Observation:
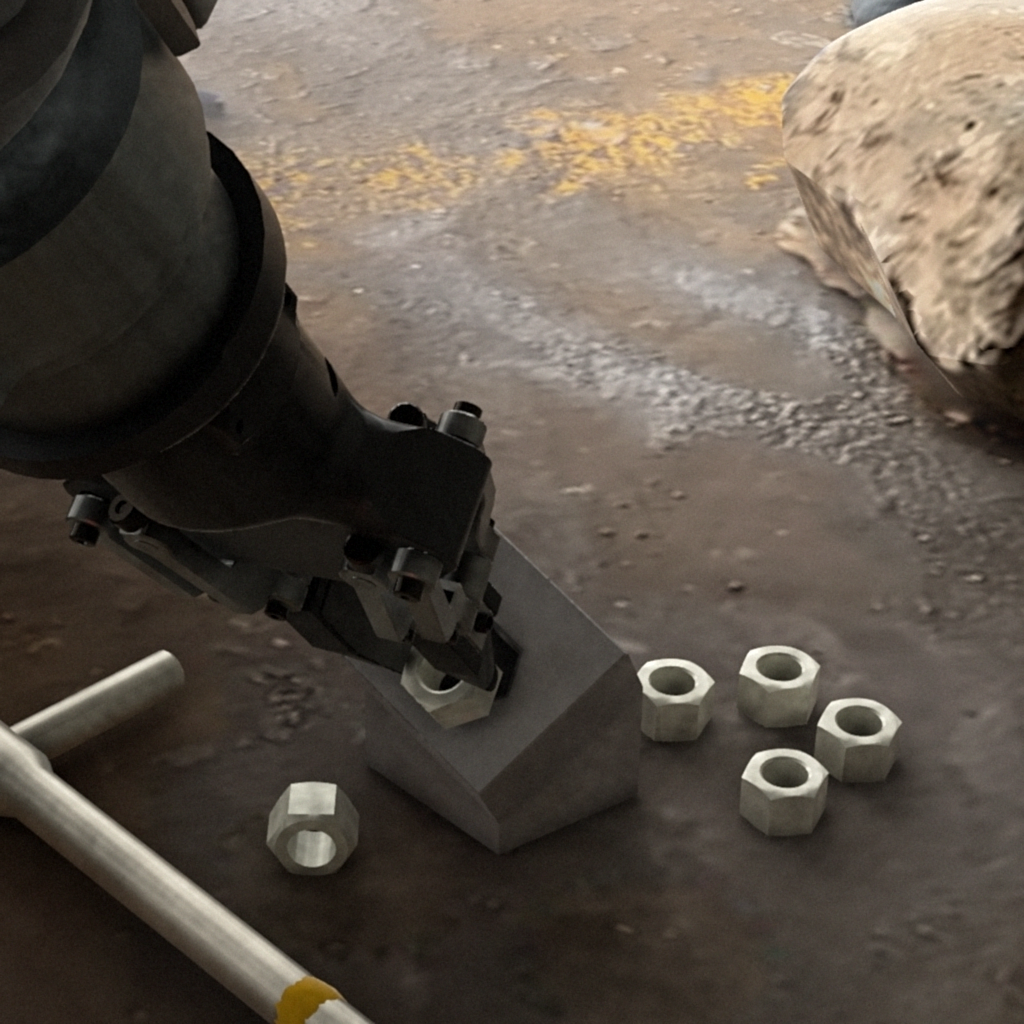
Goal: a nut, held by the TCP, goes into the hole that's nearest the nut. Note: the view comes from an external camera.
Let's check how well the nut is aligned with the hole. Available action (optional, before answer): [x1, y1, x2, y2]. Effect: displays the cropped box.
[300, 580, 560, 840]
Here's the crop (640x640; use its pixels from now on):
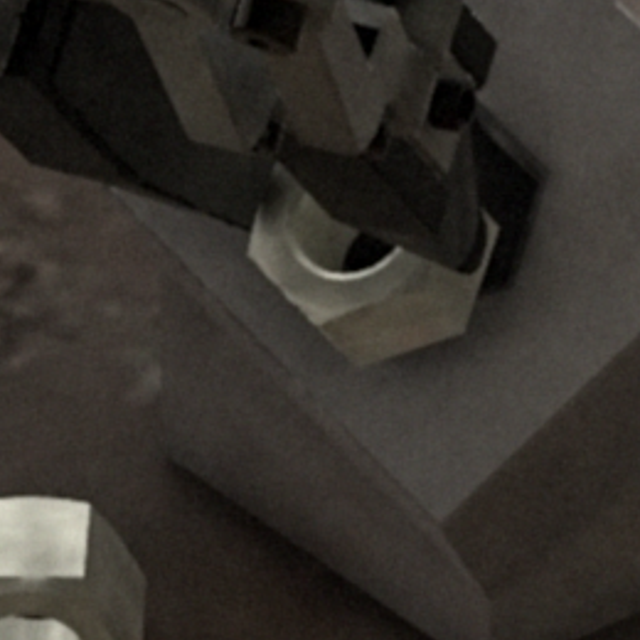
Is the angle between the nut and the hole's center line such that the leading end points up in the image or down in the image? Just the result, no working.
Down
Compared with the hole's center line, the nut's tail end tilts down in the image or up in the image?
Up
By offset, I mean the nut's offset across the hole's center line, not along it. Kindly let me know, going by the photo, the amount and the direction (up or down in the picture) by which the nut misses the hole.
Down, 8 mm
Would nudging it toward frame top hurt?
No
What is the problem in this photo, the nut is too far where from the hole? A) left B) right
A
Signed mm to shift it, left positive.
-2 mm
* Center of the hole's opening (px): (430, 205)
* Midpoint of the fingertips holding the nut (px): (385, 237)
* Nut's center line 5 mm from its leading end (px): (381, 249)
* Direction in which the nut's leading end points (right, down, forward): [0.31, 0.42, 0.85]
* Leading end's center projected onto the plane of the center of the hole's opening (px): (409, 285)
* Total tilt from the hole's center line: 8°
